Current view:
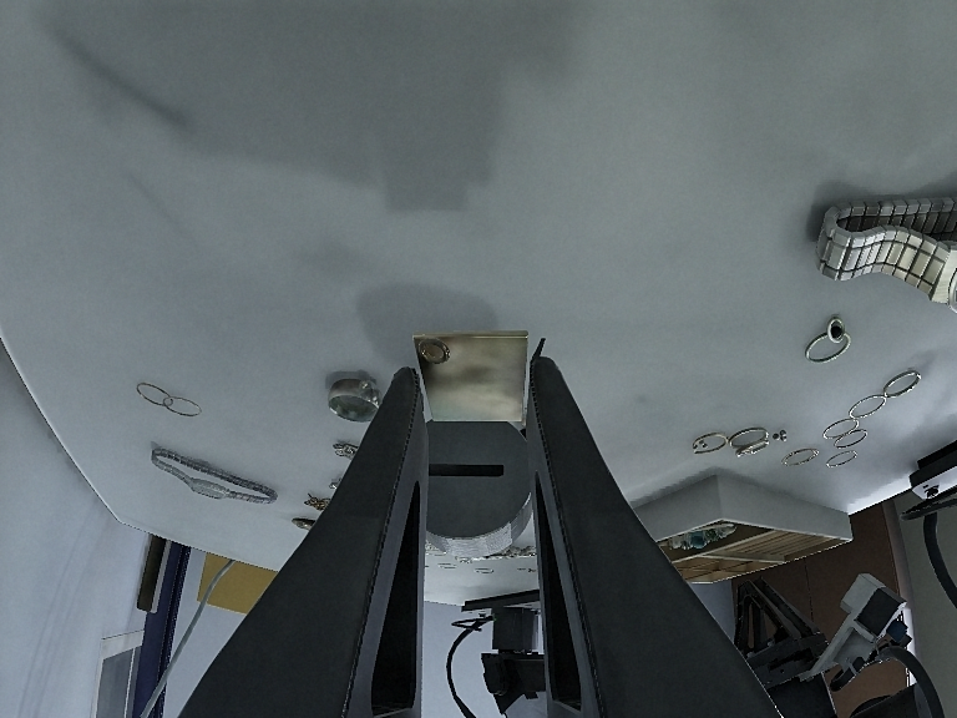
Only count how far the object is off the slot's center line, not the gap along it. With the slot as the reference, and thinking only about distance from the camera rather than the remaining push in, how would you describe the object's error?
Closer to the camera than the target

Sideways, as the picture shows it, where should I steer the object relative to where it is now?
Further left

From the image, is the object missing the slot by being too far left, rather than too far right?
No

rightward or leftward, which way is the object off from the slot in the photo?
rightward

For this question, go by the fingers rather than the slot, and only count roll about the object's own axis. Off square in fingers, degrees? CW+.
+2°

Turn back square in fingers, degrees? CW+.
-2°
